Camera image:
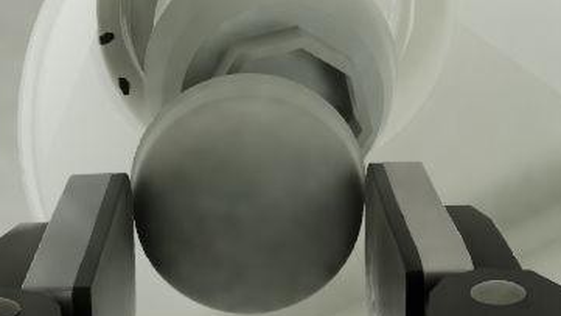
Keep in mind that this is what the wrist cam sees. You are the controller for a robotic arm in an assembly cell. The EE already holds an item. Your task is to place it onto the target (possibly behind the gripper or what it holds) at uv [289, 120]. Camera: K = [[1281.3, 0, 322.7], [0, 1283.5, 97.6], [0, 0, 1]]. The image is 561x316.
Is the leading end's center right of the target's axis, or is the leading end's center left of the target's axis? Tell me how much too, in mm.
Left, 7.8 mm

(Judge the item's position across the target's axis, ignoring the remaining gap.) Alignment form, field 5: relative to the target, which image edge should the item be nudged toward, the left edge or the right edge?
Right edge

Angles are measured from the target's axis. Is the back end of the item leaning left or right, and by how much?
Left, 4°

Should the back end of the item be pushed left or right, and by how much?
Right, 4°

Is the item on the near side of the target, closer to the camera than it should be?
No

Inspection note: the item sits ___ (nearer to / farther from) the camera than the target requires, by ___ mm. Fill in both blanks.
Farther from, 1.2 mm
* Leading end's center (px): [248, 187]
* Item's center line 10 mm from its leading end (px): [248, 215]
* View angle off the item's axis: 19°
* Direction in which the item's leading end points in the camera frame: [-0.05, -0.26, 0.96]
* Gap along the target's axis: 17.2 mm
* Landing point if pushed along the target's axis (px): [238, 145]
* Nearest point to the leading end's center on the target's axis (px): [305, 160]
